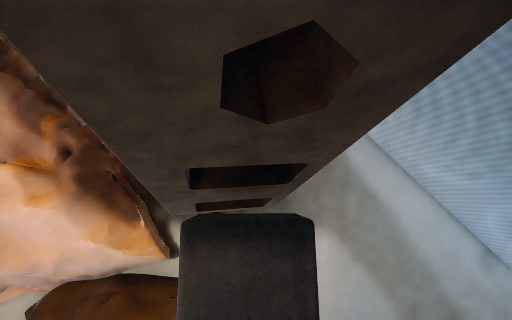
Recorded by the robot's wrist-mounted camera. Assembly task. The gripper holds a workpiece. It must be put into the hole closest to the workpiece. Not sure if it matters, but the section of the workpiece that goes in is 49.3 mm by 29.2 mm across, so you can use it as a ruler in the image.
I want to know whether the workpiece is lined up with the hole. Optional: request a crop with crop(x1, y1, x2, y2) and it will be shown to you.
crop(160, 80, 400, 320)
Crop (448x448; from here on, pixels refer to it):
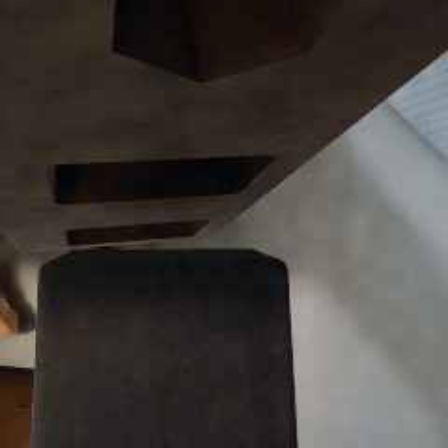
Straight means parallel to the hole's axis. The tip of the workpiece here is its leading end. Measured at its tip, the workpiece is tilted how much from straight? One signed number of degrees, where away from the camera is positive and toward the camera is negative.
-13°
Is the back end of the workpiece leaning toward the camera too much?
No
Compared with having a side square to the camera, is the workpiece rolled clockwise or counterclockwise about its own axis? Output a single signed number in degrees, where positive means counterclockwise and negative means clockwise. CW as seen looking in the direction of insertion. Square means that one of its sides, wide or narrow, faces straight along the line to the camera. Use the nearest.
-1
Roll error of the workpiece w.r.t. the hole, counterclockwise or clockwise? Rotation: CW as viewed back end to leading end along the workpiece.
Counterclockwise
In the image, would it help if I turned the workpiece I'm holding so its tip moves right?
No
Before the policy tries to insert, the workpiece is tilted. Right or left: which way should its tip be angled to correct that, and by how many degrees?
Left, 6 degrees
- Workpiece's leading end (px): (164, 253)
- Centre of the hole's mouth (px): (158, 182)
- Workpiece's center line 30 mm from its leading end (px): (164, 396)
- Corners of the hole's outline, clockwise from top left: (43, 164), (279, 154), (238, 194), (55, 205)
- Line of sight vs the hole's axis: 73°
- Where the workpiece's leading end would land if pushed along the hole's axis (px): (156, 180)
